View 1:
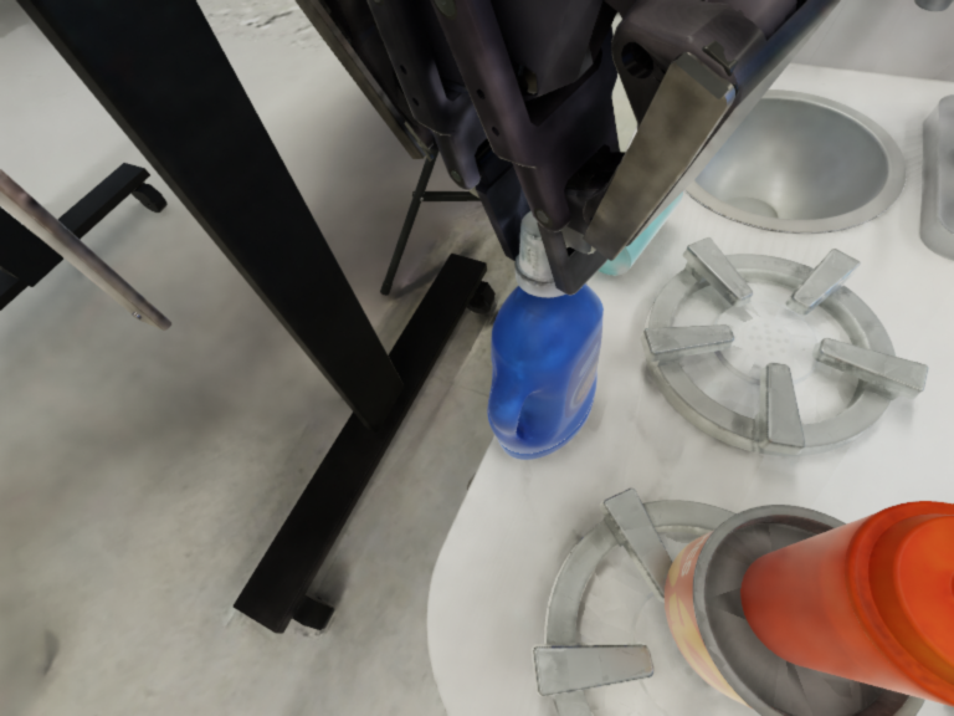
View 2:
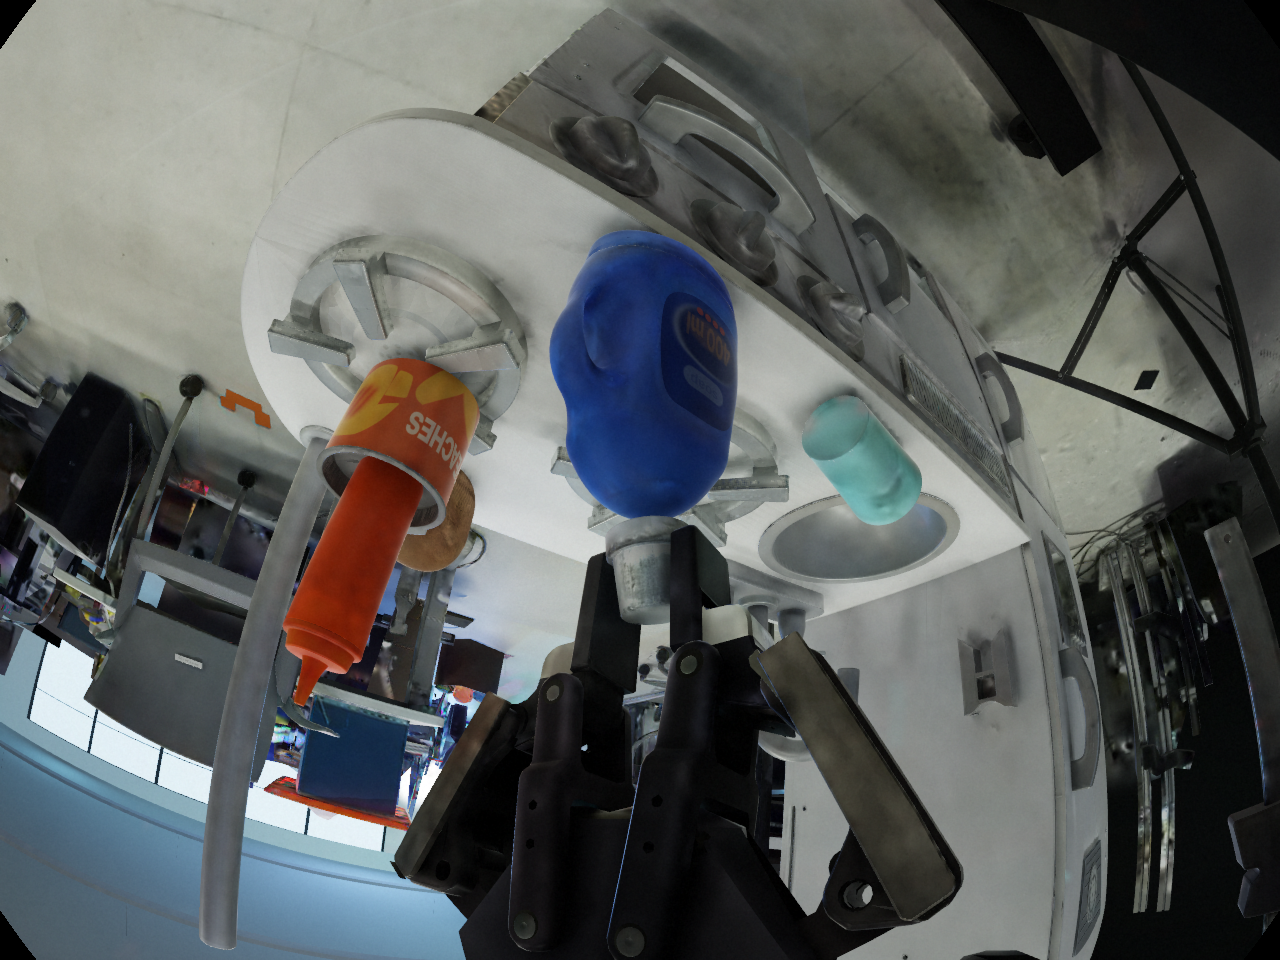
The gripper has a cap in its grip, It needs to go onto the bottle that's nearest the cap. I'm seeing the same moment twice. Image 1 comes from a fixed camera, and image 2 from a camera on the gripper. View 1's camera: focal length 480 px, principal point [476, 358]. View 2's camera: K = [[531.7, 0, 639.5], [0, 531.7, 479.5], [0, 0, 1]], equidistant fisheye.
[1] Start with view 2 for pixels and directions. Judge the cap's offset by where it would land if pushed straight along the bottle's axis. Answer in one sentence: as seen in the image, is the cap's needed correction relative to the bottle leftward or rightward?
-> Its needed correction is leftward.
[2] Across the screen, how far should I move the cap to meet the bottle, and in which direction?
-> 5 mm to the left
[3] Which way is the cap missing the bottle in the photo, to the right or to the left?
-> It's missing it to the right.
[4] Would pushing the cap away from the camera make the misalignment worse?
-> Yes
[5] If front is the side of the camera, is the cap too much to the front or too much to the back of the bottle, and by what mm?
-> Too much to the back, 3 mm.
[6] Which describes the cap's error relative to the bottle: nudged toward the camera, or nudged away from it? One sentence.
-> It's nudged away from the camera.
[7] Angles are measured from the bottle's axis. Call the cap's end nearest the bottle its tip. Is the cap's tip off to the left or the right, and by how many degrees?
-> The left, 8.7°
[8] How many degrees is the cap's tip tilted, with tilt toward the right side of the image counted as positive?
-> -8.7°
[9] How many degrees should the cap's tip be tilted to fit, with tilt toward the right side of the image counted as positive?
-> 8.7°
